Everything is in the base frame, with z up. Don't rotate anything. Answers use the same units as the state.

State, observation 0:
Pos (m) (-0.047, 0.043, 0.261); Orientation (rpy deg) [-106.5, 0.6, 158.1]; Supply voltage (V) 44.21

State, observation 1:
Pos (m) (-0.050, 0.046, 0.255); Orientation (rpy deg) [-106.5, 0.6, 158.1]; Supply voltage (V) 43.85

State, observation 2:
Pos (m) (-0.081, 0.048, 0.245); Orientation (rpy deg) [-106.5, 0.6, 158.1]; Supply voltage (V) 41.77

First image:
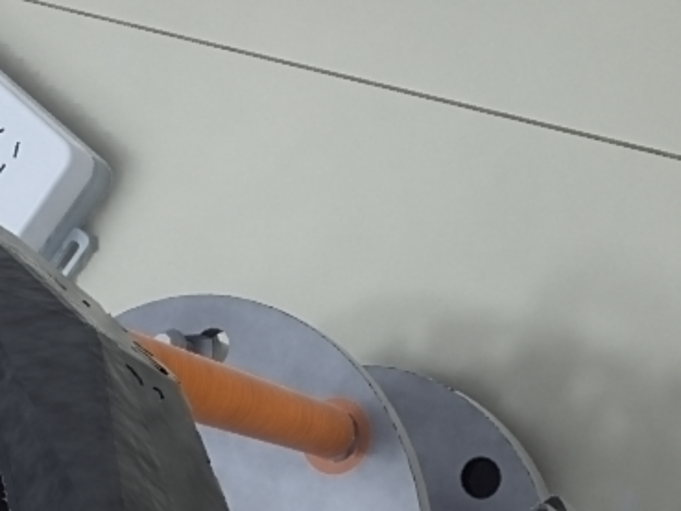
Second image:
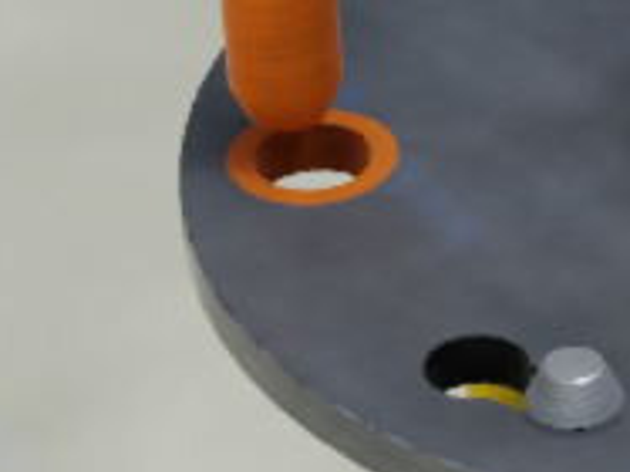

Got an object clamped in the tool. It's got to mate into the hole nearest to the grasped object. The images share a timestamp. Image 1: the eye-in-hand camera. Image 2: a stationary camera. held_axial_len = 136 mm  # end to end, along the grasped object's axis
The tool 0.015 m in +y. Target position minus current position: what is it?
(0.000, 0.015, 0.000)
